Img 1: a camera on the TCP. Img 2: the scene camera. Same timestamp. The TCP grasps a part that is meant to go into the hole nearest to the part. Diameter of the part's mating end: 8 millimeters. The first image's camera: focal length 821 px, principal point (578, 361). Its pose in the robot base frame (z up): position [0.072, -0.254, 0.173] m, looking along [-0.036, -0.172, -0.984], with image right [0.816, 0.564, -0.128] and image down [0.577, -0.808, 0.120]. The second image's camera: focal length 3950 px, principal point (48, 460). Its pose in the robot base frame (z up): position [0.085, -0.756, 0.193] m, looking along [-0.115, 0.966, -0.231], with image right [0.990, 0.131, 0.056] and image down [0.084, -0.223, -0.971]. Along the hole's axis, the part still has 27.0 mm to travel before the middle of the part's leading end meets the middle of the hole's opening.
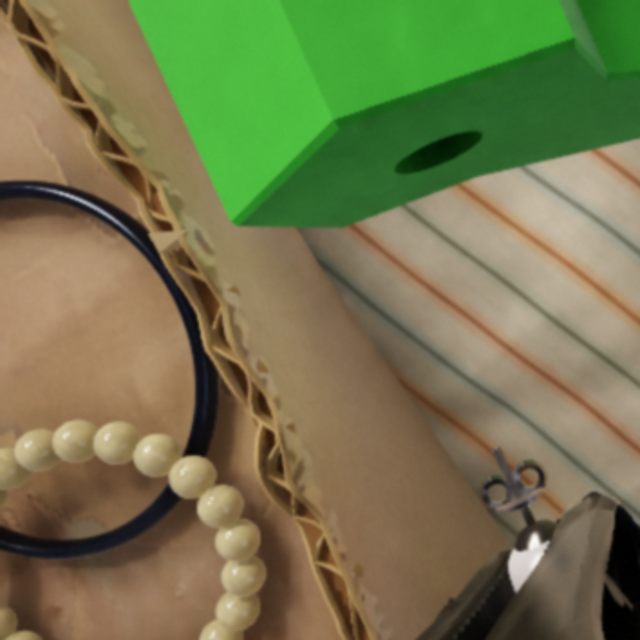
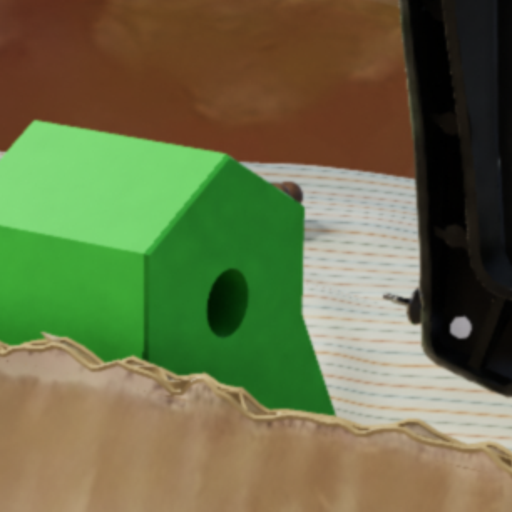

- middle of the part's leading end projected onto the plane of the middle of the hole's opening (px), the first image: (369, 168)
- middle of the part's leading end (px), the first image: (495, 446)

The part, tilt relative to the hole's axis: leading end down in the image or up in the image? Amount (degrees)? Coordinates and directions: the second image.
4.1° up
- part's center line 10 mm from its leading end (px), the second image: (451, 314)
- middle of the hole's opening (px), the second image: (227, 303)
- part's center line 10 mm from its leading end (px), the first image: (541, 544)
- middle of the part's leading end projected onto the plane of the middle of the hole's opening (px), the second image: (207, 261)
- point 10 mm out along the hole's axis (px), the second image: (291, 316)

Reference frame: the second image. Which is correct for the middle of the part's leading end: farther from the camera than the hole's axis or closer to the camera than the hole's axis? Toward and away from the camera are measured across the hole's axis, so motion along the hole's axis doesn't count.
closer

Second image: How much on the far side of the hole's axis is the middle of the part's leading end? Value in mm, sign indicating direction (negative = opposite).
-6.2
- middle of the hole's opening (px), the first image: (438, 153)
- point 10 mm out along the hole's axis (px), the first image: (482, 250)
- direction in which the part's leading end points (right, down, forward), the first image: [-0.41, -0.90, -0.13]
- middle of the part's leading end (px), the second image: (383, 295)

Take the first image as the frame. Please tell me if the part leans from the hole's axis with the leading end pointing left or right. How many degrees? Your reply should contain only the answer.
0.9° left

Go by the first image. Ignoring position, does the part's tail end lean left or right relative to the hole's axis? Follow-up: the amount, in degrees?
0.9° right

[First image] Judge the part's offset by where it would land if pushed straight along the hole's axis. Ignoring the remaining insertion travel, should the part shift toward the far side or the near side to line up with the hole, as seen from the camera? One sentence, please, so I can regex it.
It should shift toward the far side.

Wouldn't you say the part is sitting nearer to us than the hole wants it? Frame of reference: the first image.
Yes

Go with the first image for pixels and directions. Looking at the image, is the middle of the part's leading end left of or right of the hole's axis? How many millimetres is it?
6.3 mm left

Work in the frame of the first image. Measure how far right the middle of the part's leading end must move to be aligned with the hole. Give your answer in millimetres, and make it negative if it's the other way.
+6.3
